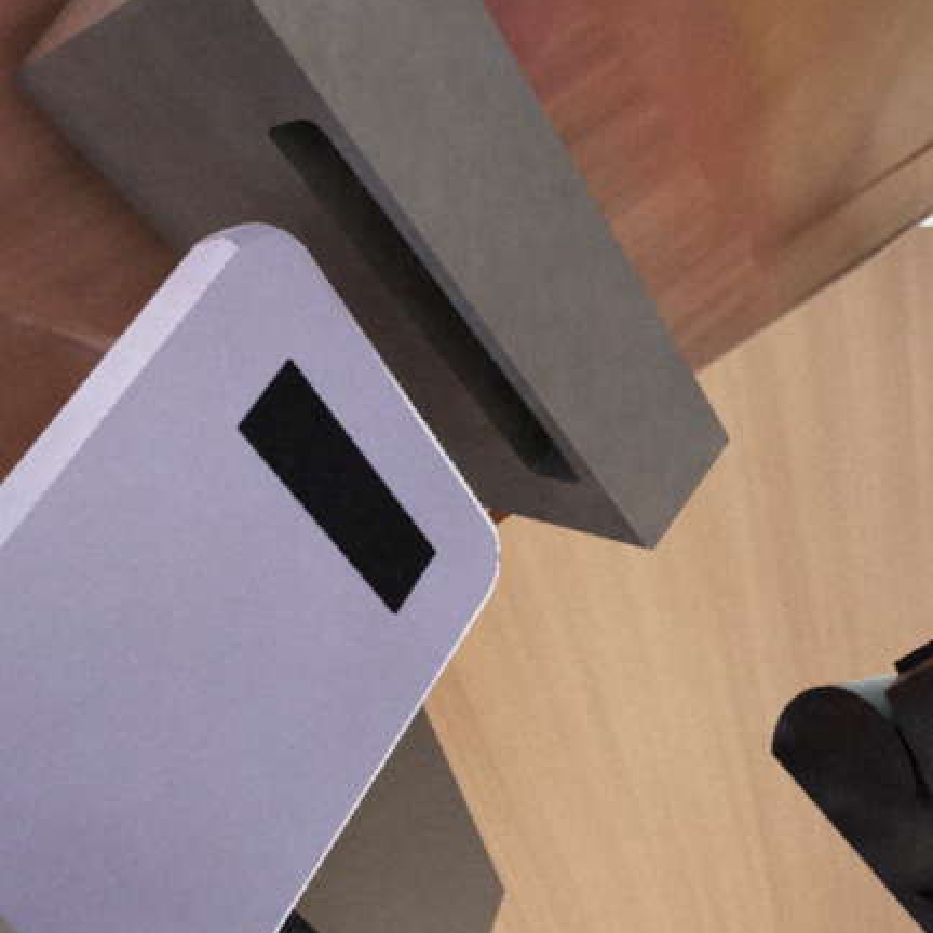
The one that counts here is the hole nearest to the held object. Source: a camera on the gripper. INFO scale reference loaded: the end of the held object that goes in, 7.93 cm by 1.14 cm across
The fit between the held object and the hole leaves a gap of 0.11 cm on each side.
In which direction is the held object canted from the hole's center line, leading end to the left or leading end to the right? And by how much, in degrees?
0 degrees
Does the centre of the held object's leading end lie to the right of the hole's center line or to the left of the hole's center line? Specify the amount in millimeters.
left, 0.4 mm
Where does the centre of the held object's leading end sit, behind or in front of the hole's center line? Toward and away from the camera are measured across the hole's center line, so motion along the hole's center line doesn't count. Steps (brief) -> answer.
Leading end at x=390, y=398, hole at x=444, y=328
Gap along the axis ≈ 14.1 mm
Pushed straight in, it lands at x=439, y=330
Its miss has a component of 4.6 px away from the viewer
Scale that way ≈ 2.63 px/mm
Offset = 4.6 / 2.63 = 1.7 mm
=> behind
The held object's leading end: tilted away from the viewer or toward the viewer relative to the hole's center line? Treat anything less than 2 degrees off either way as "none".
away
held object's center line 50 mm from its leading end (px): x=221, y=638
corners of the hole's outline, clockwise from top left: x=263, y=129, x=314, y=115, x=586, y=485, x=533, y=474
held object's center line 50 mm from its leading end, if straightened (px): x=214, y=643
